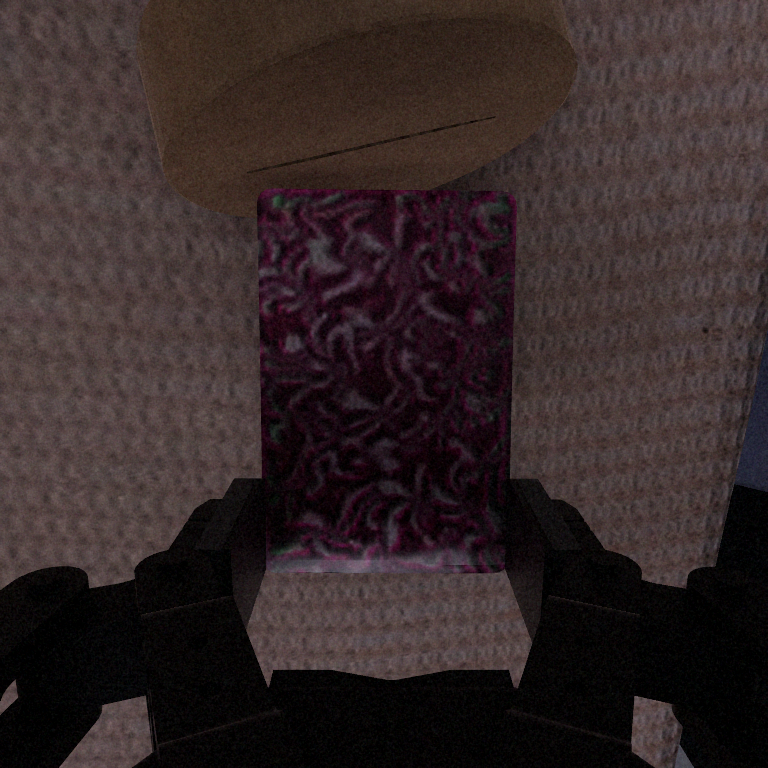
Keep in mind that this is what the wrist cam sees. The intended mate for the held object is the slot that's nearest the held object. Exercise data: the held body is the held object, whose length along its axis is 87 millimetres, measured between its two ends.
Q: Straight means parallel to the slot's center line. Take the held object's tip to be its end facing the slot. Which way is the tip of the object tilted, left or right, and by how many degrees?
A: Right, 15 degrees
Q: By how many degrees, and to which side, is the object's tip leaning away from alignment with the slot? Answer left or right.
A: 15 degrees, right
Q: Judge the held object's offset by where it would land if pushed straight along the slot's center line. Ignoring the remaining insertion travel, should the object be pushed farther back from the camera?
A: Yes.
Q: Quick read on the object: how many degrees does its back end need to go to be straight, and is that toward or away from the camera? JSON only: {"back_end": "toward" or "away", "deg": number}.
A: {"back_end": "toward", "deg": 7}
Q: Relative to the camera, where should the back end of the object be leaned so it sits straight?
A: Toward the camera
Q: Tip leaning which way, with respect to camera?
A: Toward the camera.
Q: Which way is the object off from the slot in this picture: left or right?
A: right
